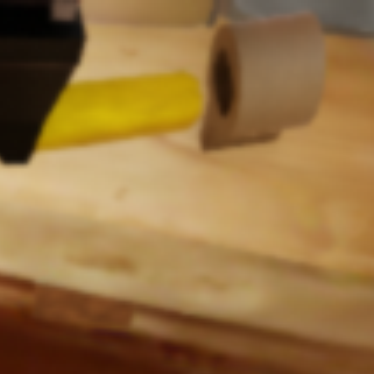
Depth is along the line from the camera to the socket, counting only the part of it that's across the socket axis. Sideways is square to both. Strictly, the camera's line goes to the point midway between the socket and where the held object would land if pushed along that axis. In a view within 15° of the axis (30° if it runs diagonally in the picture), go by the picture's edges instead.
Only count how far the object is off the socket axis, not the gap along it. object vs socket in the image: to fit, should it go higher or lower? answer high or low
high
